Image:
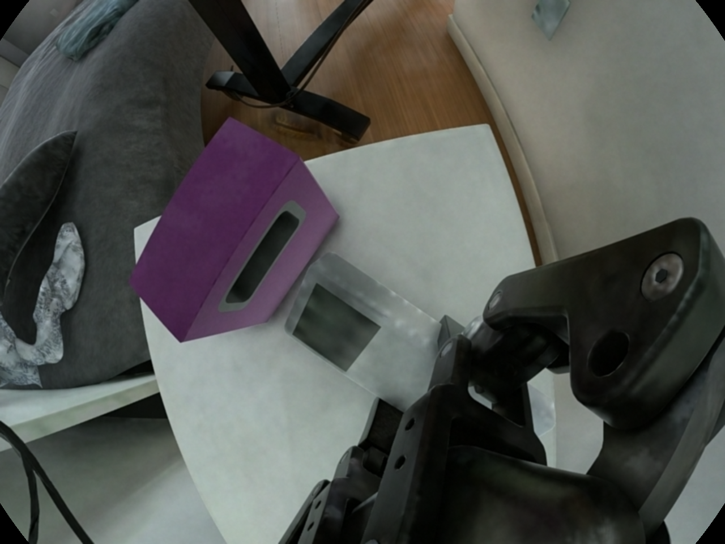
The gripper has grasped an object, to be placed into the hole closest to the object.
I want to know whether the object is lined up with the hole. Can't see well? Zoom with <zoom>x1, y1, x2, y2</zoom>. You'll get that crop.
<zoom>190, 130, 470, 410</zoom>
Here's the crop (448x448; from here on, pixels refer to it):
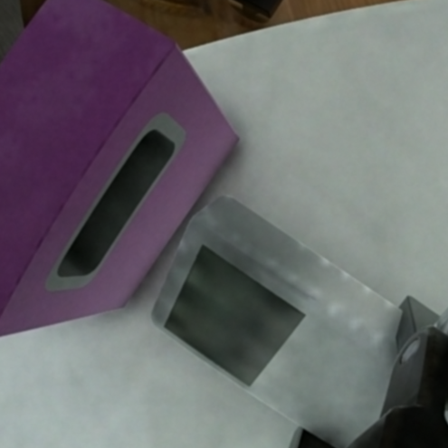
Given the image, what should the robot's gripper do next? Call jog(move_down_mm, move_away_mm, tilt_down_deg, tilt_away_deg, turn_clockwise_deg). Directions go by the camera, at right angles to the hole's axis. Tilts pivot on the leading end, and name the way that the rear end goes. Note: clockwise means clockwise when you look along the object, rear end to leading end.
jog(-0.4, 0.3, 2, -1, 33)
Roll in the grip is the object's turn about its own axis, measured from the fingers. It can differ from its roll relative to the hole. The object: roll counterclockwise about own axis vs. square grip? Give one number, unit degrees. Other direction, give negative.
+20
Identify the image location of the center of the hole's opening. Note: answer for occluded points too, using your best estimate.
(117, 207)
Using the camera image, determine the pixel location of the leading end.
(180, 258)
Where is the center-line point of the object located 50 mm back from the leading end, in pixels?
(339, 366)
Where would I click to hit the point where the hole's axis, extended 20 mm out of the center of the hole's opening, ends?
(172, 250)
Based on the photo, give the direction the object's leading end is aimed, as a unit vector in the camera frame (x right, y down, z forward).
[-0.83, -0.56, 0.09]
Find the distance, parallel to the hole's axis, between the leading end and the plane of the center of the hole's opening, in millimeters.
23.2 mm
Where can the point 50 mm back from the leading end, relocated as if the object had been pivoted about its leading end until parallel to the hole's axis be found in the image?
(337, 371)
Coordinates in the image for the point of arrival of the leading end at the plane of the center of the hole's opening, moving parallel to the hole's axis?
(116, 208)
